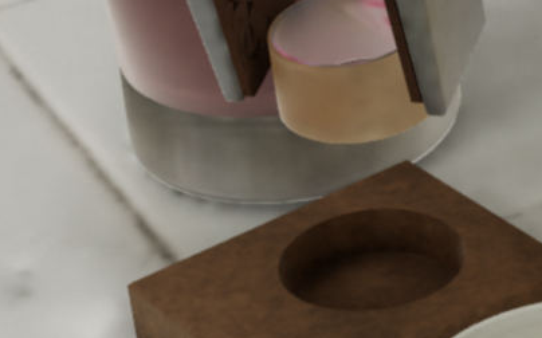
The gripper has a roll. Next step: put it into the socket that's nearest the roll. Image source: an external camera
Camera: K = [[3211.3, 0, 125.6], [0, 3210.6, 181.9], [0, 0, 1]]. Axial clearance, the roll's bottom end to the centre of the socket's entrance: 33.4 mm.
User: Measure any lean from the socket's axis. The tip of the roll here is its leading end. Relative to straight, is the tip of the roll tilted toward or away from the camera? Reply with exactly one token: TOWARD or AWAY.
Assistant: AWAY

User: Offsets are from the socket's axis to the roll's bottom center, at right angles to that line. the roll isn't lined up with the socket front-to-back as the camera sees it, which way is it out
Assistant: back, away from the camera

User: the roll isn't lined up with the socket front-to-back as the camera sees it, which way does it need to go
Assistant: forward, toward the camera

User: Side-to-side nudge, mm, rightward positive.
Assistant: -2.0 mm

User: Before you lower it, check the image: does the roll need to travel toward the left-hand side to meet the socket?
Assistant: Yes
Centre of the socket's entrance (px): (373,258)
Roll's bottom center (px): (362,98)
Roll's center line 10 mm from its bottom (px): (354,53)
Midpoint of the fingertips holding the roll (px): (355,58)
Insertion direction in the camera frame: [0.15, 0.86, 0.49]
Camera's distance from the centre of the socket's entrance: 62.7 cm
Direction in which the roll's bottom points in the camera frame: [0.18, 0.83, 0.53]
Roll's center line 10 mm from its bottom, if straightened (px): (356,52)
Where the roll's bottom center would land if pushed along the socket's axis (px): (381,246)
